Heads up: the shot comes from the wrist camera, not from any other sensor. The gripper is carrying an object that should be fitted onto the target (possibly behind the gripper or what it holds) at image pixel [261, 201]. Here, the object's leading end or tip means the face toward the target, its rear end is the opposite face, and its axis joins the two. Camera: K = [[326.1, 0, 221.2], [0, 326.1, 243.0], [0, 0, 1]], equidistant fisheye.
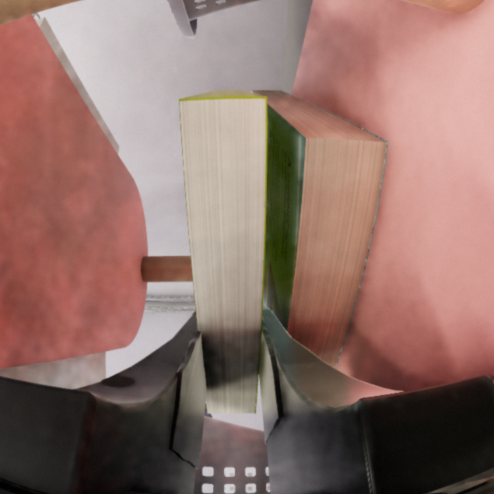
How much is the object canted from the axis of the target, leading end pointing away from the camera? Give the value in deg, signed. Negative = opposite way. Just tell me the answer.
-1
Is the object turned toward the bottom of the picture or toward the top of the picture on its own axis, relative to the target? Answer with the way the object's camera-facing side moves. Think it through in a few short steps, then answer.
Across its leading end, its midline runs from (247, 91) to (248, 290)
Matched to the target, that would run from (247, 91) to (247, 287)
So it's rolled about 3° toward the top of the picture
So: up
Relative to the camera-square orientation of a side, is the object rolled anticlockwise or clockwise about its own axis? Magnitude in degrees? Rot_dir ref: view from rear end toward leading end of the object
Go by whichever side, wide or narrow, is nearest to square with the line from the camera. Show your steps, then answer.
Across its leading end, its midline runs from (247, 91) to (248, 290)
Square to the camera, that would run from (245, 97) to (249, 305)
So it's rolled about 20° clockwise
So: clockwise, 20°
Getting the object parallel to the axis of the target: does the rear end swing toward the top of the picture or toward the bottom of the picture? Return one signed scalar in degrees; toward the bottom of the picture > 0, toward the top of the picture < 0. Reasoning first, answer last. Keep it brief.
Leading end at (248, 201)
20 mm back along its center line: (215, 202)
If it were straight, that would be at (215, 202)
The difference has a component of 0.1 px toward the top of the picture
At about 1.67 px/mm, that's 0.1 / 1.67 = 0.1 mm
Its rear end leans asin(0.1 / 20) = 0° that way
So: 0
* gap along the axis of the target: 8.7 mm
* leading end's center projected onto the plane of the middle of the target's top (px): (263, 201)
